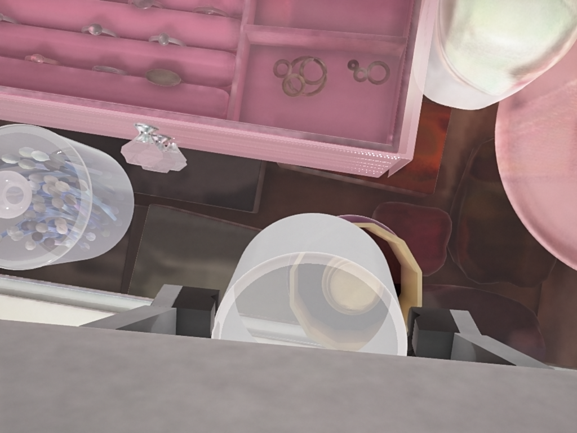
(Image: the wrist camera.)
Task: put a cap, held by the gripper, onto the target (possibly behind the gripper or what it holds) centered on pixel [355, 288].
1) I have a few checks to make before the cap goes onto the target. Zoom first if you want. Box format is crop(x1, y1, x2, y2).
crop(110, 73, 470, 433)
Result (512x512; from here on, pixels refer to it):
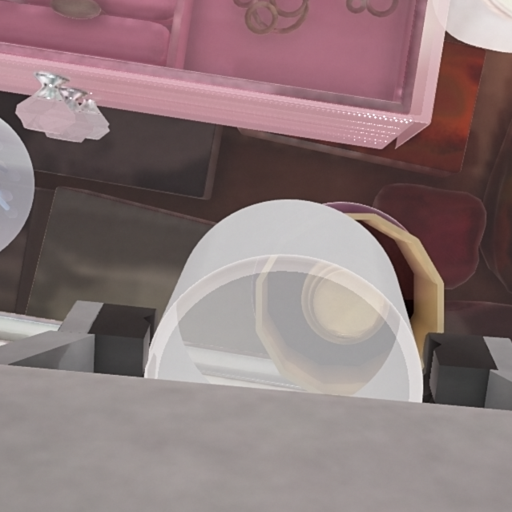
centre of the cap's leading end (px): (288, 308)
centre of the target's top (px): (349, 307)
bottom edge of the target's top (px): (349, 404)
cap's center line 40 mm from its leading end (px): (286, 380)
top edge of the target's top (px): (348, 210)
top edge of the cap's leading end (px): (288, 199)
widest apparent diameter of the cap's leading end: 224 px
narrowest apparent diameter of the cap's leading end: 213 px
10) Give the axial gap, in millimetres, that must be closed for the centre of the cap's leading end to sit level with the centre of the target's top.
Can't tell exactly when looking along the axis: probably 1 to 24 mm. A side view would settle it.
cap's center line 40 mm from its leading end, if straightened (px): (286, 329)
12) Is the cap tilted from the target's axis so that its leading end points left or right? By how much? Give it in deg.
0°
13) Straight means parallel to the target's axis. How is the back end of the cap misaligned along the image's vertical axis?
Tilted down
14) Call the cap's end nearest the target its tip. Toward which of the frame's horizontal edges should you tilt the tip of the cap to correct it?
Toward the bottom edge
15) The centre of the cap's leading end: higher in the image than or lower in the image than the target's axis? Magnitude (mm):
higher, 0.2 mm
